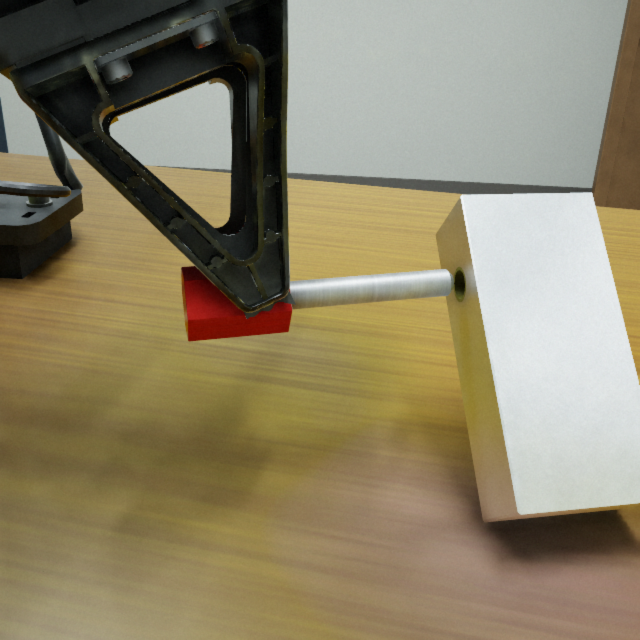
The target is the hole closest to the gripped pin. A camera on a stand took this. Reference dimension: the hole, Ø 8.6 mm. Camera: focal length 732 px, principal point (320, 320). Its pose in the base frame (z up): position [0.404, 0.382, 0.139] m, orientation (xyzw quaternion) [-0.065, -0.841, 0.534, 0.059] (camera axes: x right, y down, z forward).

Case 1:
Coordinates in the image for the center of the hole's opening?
(459, 284)
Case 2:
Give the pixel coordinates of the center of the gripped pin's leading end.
(450, 282)
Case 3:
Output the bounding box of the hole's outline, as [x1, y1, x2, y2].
[454, 270, 464, 299]
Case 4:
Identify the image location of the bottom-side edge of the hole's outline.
(460, 299)
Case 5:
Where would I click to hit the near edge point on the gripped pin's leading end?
(456, 281)
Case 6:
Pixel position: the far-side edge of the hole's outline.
(454, 284)
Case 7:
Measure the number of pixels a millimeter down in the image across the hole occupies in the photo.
3.4
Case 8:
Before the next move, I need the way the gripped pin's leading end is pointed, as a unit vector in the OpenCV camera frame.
[0.97, -0.09, 0.22]
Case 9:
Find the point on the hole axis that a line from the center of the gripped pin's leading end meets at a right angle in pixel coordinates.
(450, 284)
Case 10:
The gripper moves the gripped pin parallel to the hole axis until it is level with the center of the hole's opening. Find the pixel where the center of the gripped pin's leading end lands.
(459, 281)
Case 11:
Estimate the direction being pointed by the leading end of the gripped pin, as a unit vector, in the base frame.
[-1.00, -0.07, 0.02]
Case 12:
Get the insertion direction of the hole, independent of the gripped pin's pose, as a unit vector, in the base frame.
[-1.00, 0.00, 0.00]
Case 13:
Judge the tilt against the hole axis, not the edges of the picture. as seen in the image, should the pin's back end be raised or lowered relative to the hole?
it should be raised.
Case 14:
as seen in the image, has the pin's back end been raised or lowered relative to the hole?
it's been lowered.
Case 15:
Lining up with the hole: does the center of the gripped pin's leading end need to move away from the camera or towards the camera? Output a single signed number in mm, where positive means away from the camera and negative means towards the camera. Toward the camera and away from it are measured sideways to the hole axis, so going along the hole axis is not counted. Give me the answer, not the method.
0.0
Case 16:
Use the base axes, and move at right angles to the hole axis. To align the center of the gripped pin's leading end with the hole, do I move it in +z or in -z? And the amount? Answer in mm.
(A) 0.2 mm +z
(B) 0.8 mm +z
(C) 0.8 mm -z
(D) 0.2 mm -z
C
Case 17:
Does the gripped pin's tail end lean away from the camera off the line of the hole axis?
No
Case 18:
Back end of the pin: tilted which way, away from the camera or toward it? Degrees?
Toward the camera, 3°
